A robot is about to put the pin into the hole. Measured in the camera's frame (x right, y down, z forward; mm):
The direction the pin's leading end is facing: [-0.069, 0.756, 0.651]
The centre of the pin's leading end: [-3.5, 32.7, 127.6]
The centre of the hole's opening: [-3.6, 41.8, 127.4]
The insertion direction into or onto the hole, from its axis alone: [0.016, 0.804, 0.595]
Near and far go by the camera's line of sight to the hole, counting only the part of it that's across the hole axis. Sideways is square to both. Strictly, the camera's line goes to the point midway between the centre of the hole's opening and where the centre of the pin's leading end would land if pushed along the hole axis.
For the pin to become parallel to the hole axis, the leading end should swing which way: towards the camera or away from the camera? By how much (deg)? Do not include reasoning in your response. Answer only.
towards, 5 deg
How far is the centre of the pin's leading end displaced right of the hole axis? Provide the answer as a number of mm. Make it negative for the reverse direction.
0.6
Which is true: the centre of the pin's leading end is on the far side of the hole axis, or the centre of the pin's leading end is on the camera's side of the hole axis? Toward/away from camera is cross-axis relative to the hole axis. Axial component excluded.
far side
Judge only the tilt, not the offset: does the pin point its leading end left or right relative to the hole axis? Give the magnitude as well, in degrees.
left, 5 deg
